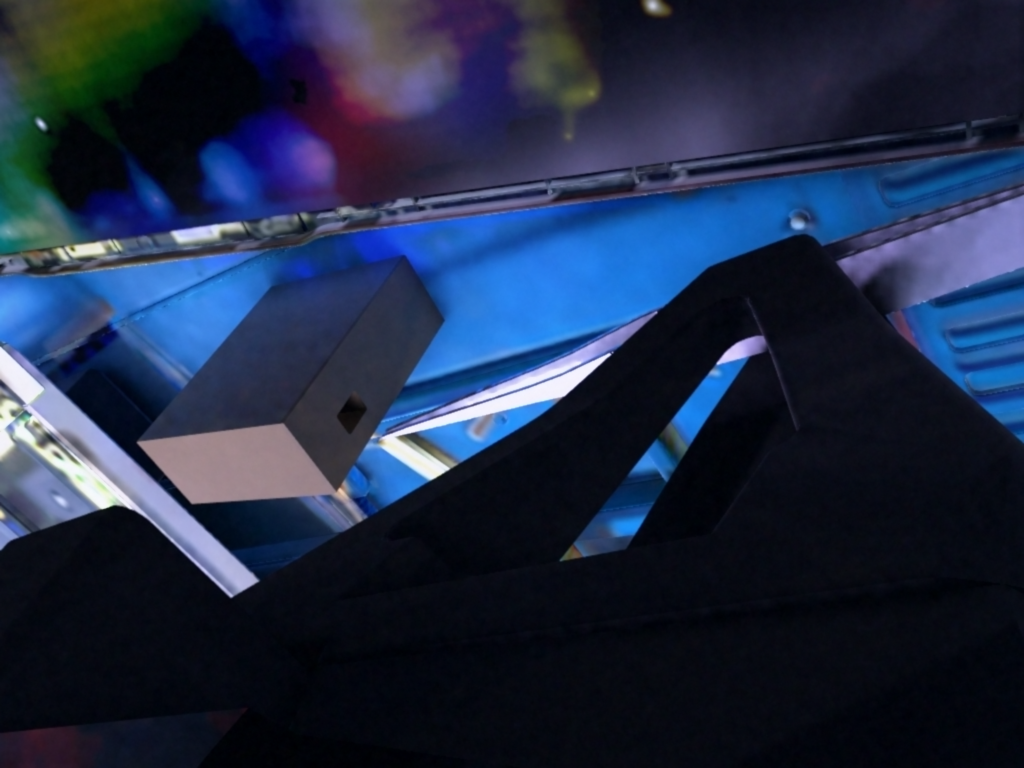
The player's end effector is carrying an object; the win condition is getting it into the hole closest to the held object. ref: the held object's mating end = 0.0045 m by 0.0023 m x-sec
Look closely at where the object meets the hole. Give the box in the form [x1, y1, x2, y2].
[300, 310, 550, 560]
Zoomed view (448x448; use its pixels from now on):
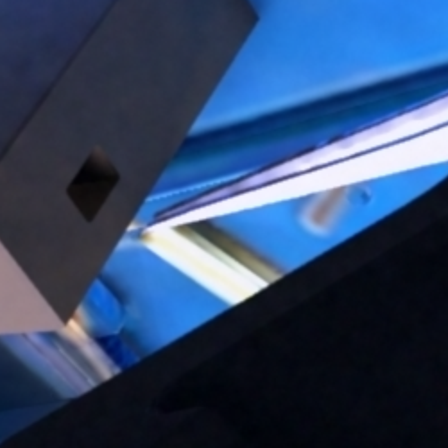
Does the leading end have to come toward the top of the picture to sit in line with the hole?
yes
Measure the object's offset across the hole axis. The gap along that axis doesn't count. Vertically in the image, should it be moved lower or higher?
Higher
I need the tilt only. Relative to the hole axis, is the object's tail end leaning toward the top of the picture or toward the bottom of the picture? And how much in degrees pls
up, 9°
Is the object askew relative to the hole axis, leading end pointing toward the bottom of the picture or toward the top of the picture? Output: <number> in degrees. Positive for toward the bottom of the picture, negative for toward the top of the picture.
9
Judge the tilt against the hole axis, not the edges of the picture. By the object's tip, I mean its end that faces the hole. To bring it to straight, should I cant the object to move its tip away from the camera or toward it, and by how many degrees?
Tip toward the camera, 3°
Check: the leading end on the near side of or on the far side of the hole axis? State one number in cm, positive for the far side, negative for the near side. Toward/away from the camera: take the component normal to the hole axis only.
0.70
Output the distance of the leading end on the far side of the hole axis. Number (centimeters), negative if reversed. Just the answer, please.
0.70
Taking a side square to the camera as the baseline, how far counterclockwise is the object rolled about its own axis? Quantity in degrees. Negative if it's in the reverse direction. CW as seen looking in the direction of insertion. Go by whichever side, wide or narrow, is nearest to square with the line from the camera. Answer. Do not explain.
30
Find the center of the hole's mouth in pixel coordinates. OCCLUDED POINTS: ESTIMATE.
(93, 183)
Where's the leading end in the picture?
(152, 221)
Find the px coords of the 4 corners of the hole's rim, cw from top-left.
(97, 142), (121, 176), (89, 225), (64, 191)
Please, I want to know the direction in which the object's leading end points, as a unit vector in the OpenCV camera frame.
[-0.78, 0.26, 0.57]
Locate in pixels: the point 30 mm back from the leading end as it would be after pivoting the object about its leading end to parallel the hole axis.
(426, 191)
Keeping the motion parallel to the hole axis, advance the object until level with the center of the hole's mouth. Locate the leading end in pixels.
(149, 221)
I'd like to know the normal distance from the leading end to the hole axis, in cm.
0.81 cm
